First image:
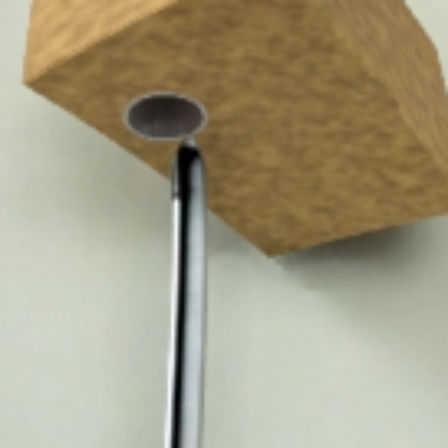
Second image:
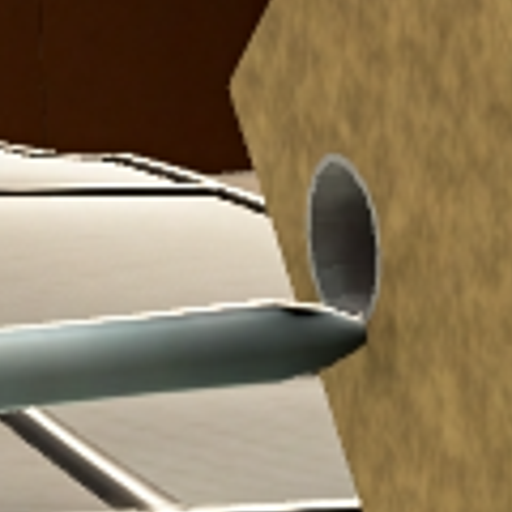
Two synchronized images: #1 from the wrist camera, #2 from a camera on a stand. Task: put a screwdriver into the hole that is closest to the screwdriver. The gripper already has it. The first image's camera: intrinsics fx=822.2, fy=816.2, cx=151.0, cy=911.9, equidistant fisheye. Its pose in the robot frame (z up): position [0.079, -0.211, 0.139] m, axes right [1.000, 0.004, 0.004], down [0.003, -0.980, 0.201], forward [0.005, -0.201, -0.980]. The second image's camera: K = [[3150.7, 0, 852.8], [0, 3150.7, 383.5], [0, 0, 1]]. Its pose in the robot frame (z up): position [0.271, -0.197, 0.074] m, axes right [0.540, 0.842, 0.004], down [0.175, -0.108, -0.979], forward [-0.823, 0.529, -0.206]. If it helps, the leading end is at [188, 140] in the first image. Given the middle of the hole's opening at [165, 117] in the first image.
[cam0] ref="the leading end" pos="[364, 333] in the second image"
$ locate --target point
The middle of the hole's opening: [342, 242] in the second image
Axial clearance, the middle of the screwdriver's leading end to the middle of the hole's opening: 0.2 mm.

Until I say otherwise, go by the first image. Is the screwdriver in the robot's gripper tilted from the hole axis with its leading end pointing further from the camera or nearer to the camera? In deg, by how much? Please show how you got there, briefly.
Leading end at [188, 140]
50 mm back along its center line: [181, 409]
If it were straight, that would be at [192, 411]
The difference has a component of 1.1 px nearer to the camera
At about 2.9 px/mm, that's 1.1 / 2.9 = 0.4 mm
Its back end leans asin(0.4 / 50) = 0° that way
Answer: 0 degrees

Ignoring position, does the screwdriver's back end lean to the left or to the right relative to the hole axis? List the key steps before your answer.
Leading end at [188, 140]
50 mm back along its center line: [181, 409]
If it were straight, that would be at [192, 411]
The difference has a component of 11.2 px to the left
At about 7.75 px/mm, that's 11.2 / 7.75 = 1.4 mm
Its back end leans asin(1.4 / 50) = 2° that way, so its leading end points to the right
Answer: left

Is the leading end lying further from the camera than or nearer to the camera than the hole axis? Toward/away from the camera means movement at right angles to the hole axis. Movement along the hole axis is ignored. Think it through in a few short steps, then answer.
The first image: leading end at [188, 140], hole at [165, 117]
The second image: leading end at [364, 333], hole at [342, 242]
Let g be the gap along the axis, d the offset away from the first image's camera, and s the offset to the right in the first image
s ≈ 3.3 mm
In the first image it looks 4.0 mm out along the axis: 0.72 g + 0.7 d - 0.01 s = 4.0
In the second image it looks 6.0 mm across the axis (down is positive): 0.99 d + 0.14 s = 6.0
Solving: g = 0.2 mm, d = 5.6 mm
Answer: further
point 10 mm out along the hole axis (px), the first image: [165, 162]
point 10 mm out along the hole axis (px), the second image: [197, 255]
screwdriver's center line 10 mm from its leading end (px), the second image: [216, 346]
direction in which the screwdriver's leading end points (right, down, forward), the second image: [0.86, -0.10, 0.51]
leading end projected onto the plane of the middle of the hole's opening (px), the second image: [367, 332]
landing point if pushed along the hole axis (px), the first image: [188, 139]
